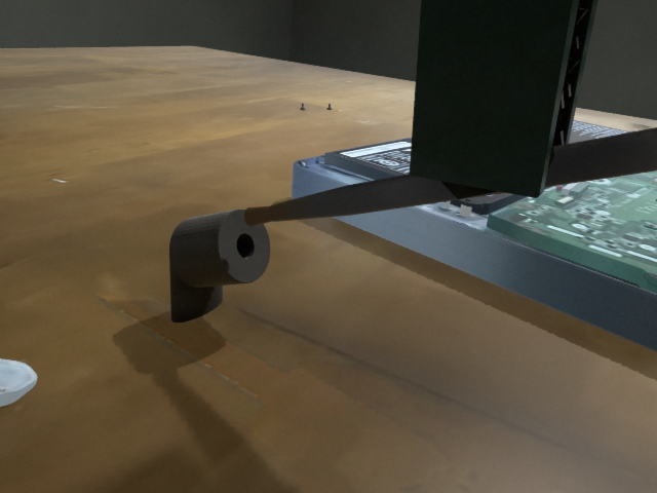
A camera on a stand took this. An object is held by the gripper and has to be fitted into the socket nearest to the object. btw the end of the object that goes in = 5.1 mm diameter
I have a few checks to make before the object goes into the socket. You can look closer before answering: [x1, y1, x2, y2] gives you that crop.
[190, 150, 370, 330]
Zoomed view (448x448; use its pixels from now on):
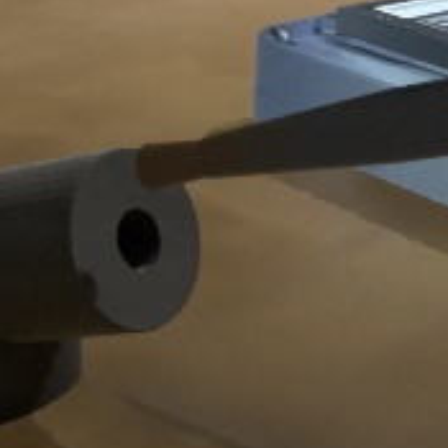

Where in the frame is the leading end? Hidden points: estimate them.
[152, 167]

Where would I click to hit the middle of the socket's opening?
[139, 239]

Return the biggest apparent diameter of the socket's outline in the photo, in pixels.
63

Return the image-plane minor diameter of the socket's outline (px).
44

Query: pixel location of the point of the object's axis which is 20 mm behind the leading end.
[301, 142]

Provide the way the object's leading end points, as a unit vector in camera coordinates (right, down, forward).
[-0.81, 0.09, 0.57]

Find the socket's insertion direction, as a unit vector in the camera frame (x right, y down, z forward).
[-0.81, 0.10, 0.58]

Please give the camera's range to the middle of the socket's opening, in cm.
15.7 cm

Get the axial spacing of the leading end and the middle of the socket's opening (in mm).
6.4

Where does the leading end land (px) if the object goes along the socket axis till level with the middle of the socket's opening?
[109, 174]

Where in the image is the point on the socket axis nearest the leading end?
[181, 233]

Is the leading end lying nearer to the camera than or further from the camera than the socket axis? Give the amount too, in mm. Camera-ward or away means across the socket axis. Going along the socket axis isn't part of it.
2.9 mm nearer

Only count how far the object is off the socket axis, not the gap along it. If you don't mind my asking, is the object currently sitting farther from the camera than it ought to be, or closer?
closer

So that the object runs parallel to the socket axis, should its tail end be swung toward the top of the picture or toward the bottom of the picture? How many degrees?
0 degrees
